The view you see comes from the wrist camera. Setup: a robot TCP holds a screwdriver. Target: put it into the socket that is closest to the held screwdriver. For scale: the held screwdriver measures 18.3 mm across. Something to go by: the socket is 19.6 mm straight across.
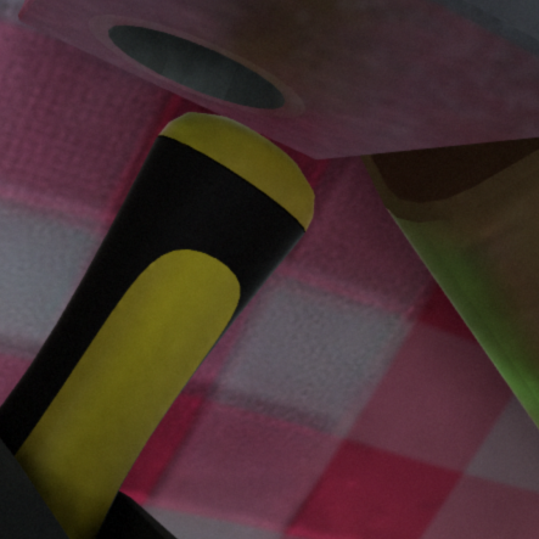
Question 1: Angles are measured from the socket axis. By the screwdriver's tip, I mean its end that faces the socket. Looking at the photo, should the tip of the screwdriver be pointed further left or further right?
It should be pointed further left.

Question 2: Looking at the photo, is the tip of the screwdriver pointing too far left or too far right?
It's pointing too far right.

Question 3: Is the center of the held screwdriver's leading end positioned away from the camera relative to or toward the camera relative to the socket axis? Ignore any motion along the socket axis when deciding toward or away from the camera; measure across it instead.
Away

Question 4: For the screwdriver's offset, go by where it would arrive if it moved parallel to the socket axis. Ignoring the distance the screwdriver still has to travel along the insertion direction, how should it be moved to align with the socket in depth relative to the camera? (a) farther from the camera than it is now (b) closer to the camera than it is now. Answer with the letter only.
b

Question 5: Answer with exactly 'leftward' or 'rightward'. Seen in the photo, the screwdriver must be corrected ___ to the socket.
leftward

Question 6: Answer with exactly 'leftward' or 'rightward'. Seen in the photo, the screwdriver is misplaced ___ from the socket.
rightward

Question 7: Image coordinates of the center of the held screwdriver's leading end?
(257,143)

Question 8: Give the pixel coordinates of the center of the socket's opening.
(196,69)

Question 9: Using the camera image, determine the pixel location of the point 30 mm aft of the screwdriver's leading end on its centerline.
(96,390)

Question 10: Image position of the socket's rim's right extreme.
(284,104)

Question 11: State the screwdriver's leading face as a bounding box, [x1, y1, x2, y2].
[194, 100, 322, 186]

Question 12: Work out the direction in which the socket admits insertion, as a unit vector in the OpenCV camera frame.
[0.37, -0.91, 0.20]

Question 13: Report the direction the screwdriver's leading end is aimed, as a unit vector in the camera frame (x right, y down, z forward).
[0.54, -0.82, 0.18]

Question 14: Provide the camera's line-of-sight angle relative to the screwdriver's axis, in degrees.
80°

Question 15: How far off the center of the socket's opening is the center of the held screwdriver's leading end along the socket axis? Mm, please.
4 mm

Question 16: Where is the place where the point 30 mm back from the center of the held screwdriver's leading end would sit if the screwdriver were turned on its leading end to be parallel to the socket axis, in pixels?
(148,418)

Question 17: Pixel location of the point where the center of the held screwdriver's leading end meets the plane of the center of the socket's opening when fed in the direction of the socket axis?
(272,106)
